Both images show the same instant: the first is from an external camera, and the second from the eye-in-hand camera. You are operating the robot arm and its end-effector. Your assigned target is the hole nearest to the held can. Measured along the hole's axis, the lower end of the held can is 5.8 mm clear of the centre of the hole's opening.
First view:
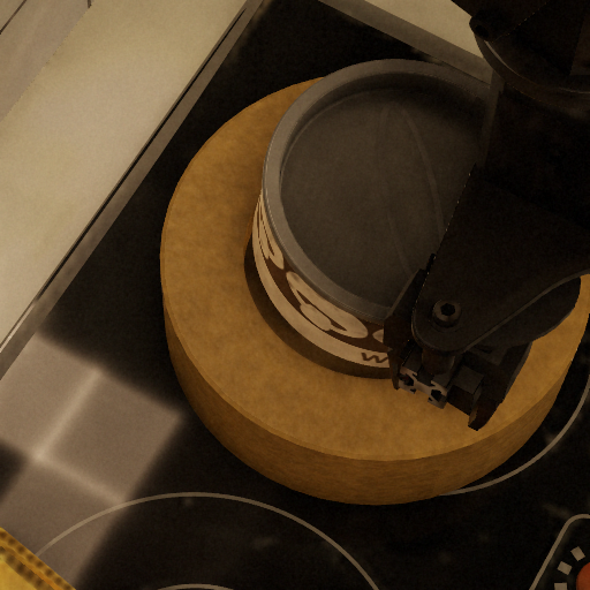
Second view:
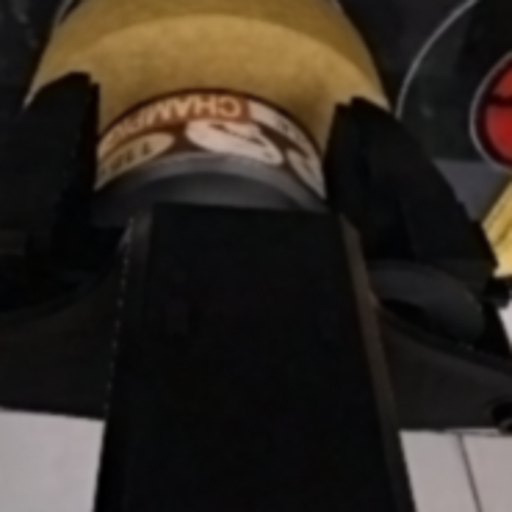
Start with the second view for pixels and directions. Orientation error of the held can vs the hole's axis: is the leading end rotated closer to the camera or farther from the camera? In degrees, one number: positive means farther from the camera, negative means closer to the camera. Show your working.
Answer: If it were straight, the held can would be seen about 44° from end-on
It's seen about 36° from end-on
Its back end leans 44 - 36 = 8° closer to the camera, so its leading end points farther from the camera
=> 8

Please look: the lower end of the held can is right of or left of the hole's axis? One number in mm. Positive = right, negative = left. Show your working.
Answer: Leading end at (204, 198), hole at (206, 186)
Gap along the axis ≈ 5.8 mm
Pushed straight in, it lands at (204, 183)
Its miss has a component of 2.5 px left
Scale that way ≈ 3.69 px/mm
Offset = 2.5 / 3.69 = 0.7 mm
=> -0.7
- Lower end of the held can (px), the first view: (384, 243)
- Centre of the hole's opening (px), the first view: (377, 255)
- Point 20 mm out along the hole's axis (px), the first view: (383, 215)
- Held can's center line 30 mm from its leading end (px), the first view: (409, 189)
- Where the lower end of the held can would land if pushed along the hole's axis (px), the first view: (382, 254)

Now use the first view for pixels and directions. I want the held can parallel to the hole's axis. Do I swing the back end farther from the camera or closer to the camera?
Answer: Farther

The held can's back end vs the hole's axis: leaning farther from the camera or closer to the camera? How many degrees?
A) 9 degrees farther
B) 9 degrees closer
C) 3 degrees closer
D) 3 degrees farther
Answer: C
